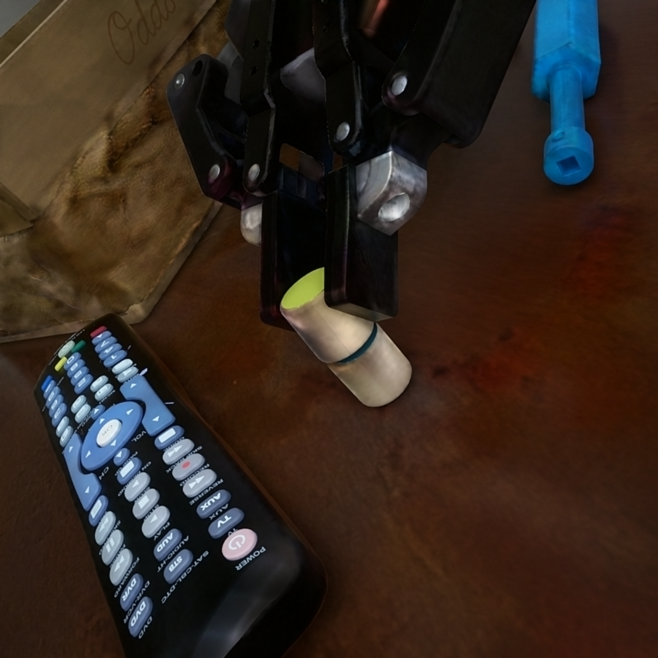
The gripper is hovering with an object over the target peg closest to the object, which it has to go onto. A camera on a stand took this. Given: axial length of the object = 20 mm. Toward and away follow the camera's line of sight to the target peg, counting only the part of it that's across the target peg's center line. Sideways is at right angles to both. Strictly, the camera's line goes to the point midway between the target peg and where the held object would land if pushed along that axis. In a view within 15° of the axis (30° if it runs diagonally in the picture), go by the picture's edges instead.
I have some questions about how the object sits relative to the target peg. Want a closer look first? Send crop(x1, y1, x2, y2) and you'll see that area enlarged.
crop(280, 290, 400, 410)
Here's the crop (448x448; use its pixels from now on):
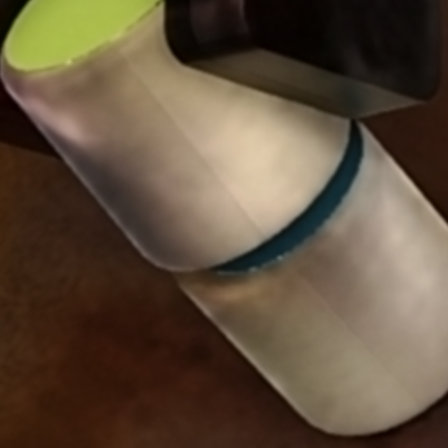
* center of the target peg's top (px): (261, 194)
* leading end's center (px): (248, 185)
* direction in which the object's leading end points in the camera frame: [0.55, 0.70, 0.44]
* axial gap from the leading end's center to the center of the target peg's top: 2 mm
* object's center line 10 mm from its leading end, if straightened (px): (170, 98)
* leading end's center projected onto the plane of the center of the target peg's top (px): (261, 200)
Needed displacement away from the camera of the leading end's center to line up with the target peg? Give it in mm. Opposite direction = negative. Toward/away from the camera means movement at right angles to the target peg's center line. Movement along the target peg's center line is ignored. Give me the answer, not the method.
1
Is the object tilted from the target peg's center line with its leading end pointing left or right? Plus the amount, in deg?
left, 3.3°
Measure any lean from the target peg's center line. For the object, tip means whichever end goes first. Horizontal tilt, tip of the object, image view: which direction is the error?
Left
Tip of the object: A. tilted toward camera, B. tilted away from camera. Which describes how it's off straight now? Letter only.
A
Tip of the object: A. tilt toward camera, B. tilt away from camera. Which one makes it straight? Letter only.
B
